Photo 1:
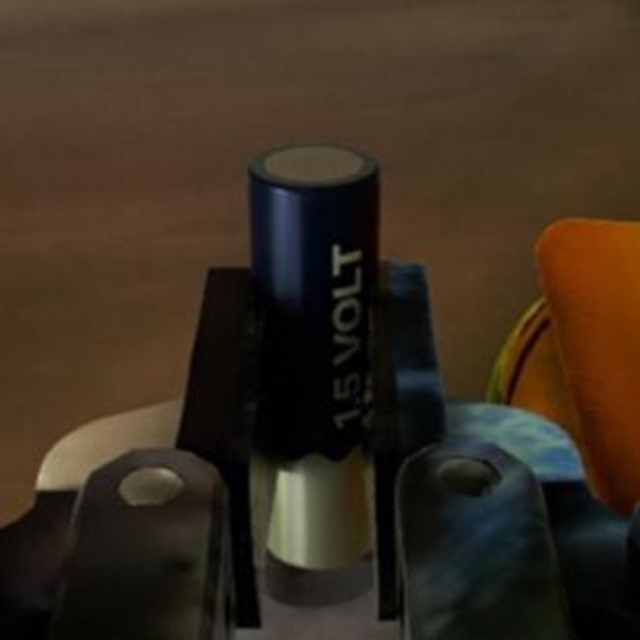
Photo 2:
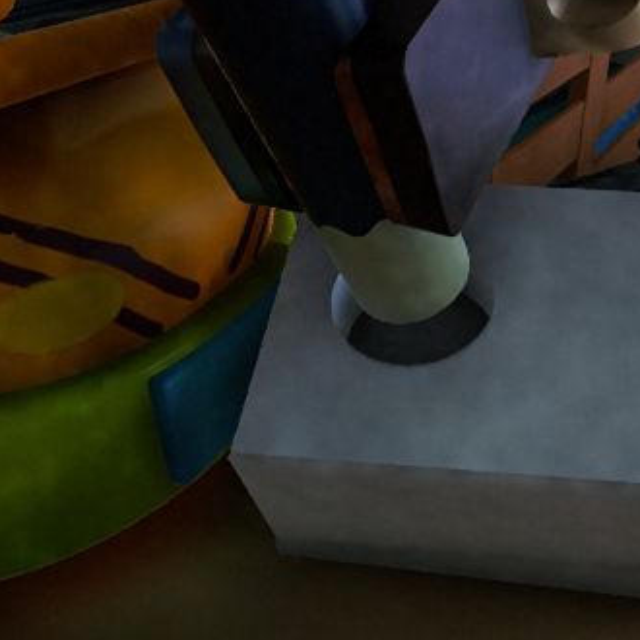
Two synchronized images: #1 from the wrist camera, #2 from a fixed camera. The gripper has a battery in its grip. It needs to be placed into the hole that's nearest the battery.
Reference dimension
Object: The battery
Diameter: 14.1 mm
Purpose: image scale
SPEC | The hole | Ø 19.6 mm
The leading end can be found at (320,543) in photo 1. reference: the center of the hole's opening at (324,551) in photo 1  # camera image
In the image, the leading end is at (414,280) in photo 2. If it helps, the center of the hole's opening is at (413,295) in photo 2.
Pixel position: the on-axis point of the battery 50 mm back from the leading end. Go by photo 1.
(313,166)

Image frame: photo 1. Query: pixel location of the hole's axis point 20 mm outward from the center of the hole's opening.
(293,431)

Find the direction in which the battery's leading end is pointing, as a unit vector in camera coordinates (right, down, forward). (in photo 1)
[-0.01, 0.84, 0.55]

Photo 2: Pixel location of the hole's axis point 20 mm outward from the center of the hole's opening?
(394,179)

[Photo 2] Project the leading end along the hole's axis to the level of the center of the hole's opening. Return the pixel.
(416,291)

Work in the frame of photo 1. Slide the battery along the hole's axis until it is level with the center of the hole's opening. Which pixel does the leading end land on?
(323,555)

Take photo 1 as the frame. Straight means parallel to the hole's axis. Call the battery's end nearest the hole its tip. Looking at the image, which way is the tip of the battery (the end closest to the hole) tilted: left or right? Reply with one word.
left

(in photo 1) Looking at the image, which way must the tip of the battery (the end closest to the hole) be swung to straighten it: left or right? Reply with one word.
right
